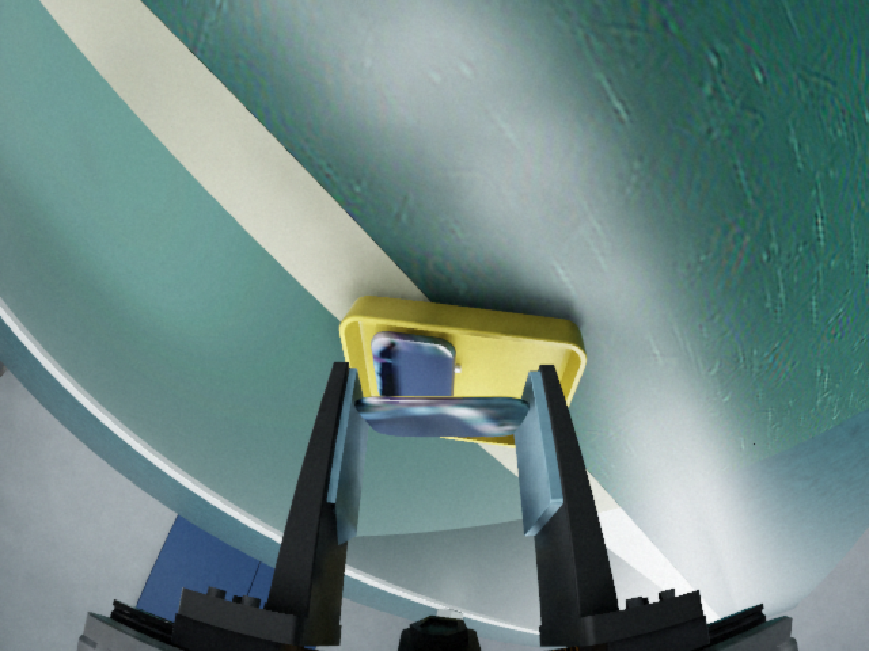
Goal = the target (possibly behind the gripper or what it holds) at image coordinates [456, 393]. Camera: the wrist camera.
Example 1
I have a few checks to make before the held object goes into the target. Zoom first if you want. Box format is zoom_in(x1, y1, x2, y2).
zoom_in(110, 0, 650, 540)
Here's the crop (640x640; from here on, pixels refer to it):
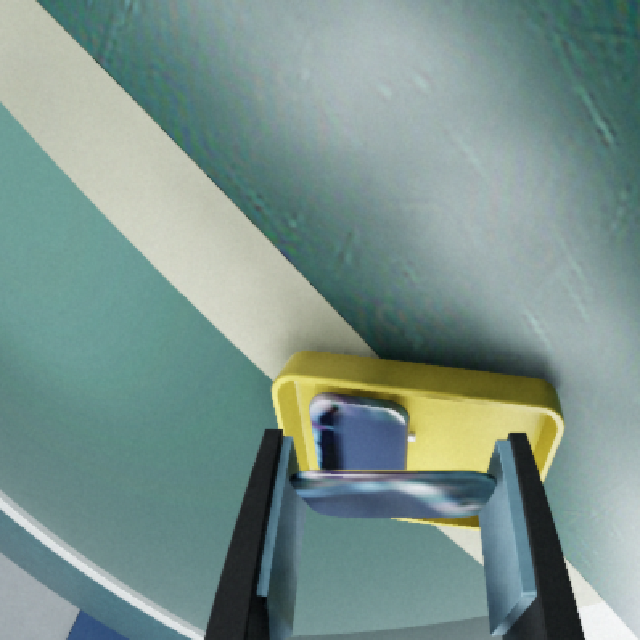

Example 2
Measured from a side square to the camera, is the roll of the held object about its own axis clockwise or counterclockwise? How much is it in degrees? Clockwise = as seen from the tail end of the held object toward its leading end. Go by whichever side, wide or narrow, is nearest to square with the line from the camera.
4° counterclockwise

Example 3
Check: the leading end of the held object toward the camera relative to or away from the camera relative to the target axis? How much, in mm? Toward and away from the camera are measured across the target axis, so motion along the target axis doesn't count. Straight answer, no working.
32.5 mm toward

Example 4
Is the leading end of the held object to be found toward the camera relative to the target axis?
yes

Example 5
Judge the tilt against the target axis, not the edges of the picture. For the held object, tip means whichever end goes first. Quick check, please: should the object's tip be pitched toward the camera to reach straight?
No

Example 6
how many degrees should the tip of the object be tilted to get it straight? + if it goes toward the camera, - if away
-19°

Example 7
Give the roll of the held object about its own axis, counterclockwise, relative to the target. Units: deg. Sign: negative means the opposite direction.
3

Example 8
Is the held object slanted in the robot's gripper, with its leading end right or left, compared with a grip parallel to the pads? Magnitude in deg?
Can't tell exactly from this view: somewhere between 35° left and 10° right. A closer look or another angle would help.

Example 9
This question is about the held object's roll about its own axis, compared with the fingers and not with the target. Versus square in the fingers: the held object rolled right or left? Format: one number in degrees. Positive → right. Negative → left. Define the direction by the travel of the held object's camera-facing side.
-5

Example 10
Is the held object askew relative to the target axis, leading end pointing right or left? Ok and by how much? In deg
10° left

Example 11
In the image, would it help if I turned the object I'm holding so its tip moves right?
Yes
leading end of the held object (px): (395, 492)
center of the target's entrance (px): (410, 466)
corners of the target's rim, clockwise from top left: (273, 377), (563, 414), (516, 532), (299, 500)
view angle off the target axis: 51°
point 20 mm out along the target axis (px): (401, 514)
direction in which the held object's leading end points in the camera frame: [0.03, -0.87, 0.49]

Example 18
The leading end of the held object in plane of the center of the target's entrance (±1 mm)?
no
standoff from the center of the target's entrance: 35.3 mm
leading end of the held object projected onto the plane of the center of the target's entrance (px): (414, 397)
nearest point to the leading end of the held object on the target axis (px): (393, 555)
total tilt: 21°
